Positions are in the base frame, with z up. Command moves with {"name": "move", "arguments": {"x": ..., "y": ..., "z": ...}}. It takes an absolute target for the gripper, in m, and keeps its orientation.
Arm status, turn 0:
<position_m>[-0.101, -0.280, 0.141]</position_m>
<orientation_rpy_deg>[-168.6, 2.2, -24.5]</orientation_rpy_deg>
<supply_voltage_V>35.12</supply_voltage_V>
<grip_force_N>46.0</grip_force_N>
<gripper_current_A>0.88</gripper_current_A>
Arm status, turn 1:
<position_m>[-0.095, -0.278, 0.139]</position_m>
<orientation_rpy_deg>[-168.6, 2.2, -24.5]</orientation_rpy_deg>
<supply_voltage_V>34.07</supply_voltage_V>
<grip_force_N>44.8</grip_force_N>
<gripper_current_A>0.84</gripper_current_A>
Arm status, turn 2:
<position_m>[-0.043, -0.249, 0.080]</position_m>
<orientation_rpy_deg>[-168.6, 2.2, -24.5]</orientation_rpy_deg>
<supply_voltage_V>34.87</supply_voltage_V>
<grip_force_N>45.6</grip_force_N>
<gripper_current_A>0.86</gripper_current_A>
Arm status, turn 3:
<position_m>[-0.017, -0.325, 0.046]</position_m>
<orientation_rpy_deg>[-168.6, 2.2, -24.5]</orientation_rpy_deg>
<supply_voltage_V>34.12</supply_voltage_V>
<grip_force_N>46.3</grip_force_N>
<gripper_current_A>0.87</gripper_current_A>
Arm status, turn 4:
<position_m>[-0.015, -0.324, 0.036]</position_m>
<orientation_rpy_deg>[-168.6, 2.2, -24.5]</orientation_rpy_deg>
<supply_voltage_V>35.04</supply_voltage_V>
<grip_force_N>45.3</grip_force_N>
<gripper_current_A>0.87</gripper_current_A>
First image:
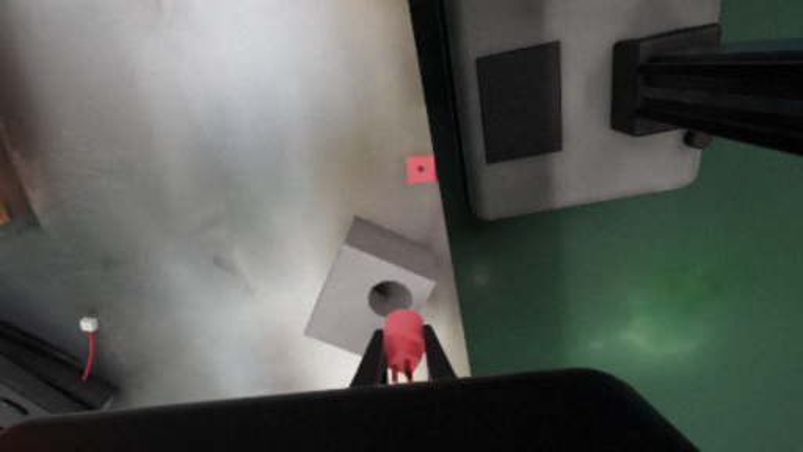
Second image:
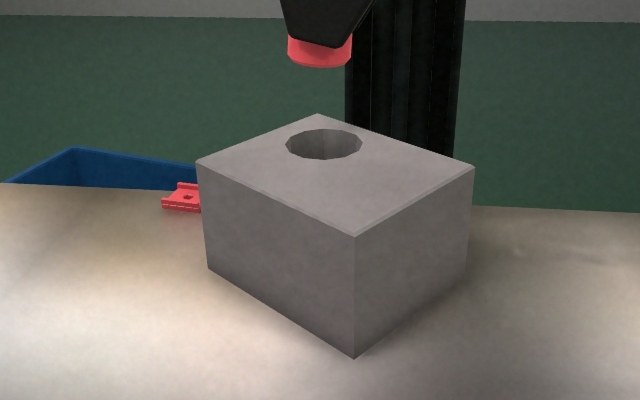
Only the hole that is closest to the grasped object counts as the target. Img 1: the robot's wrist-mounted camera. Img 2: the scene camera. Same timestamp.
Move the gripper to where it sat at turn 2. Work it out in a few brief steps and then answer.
Now at [-0.015, -0.324, 0.036]
Move by [-0.028, 0.075, 0.044]
x: -0.015 - 0.028 = -0.043
y: -0.324 + 0.075 = -0.249
z: 0.036 + 0.044 = 0.080
Answer: {"name": "move", "arguments": {"x": -0.043, "y": -0.249, "z": 0.080}}
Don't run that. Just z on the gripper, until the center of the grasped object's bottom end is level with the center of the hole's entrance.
{"name": "move", "arguments": {"x": -0.015, "y": -0.324, "z": 0.014}}
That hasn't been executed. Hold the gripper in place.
{"name": "move", "arguments": {"x": -0.015, "y": -0.324, "z": 0.036}}
